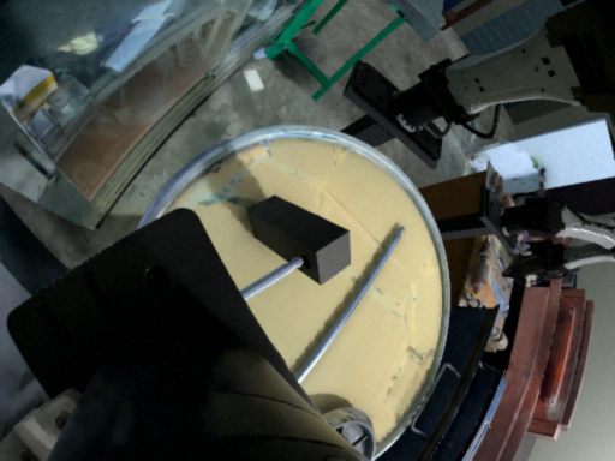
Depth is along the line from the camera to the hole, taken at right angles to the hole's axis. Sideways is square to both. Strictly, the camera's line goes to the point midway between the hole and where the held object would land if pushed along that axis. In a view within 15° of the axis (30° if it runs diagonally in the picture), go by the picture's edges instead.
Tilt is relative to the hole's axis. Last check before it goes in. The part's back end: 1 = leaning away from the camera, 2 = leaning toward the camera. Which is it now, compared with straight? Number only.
1
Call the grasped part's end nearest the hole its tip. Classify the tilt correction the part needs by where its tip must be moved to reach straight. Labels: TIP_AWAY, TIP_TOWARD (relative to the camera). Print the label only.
TIP_AWAY
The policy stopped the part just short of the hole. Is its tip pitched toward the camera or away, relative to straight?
Its tip is pitched toward the camera.
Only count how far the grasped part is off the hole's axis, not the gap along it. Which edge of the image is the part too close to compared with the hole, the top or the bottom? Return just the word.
top
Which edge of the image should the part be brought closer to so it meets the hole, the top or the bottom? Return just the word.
bottom
